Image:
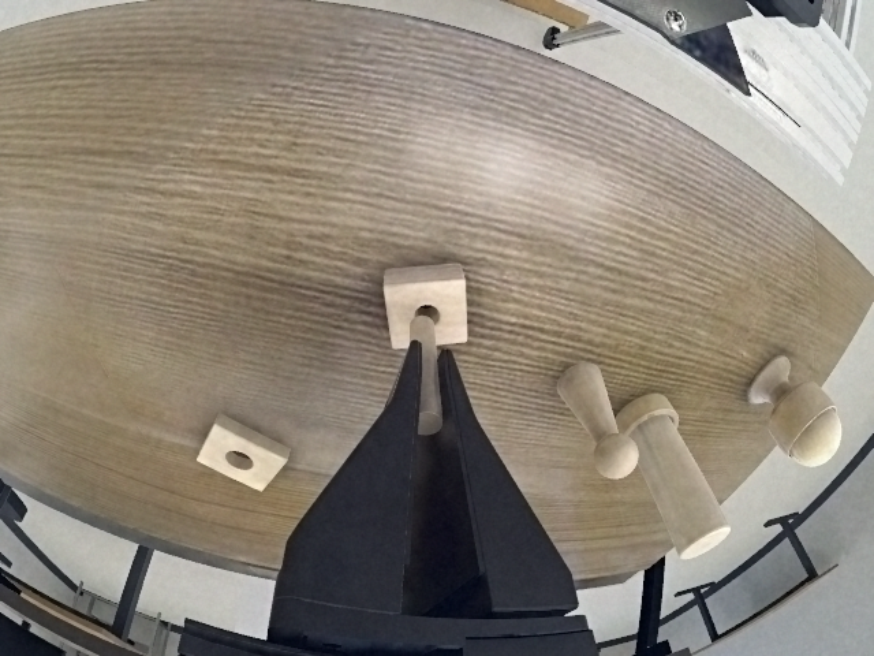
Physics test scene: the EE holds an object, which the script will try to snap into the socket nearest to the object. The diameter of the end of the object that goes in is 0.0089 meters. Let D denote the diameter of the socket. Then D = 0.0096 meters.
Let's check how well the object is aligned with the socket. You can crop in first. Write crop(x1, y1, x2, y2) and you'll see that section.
crop(350, 240, 490, 380)
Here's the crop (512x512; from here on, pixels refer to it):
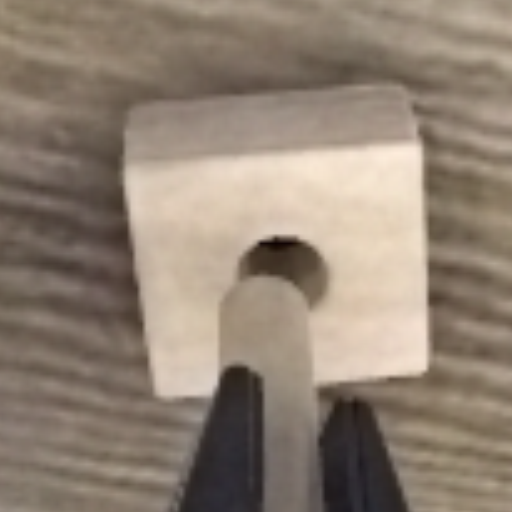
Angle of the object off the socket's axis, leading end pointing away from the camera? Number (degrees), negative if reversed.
0
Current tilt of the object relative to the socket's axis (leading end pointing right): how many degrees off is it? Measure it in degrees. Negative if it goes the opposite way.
1
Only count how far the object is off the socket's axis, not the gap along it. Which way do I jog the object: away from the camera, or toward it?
away
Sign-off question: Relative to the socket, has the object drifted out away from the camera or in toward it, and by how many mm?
In toward the camera, 1.9 mm
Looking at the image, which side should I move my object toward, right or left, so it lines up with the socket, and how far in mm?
Right, 2.1 mm
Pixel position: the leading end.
(263, 310)
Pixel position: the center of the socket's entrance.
(282, 280)
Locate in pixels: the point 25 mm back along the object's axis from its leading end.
(271, 472)
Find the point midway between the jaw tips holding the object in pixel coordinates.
(280, 436)
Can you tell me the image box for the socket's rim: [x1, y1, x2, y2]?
[235, 239, 328, 320]
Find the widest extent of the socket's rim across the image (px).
94 px
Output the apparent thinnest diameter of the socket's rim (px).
80 px
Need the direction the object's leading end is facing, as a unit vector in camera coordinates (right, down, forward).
[-0.05, -0.54, 0.84]
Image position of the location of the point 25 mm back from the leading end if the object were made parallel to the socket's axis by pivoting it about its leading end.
(275, 471)
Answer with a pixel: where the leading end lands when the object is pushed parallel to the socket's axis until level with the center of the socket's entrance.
(260, 266)
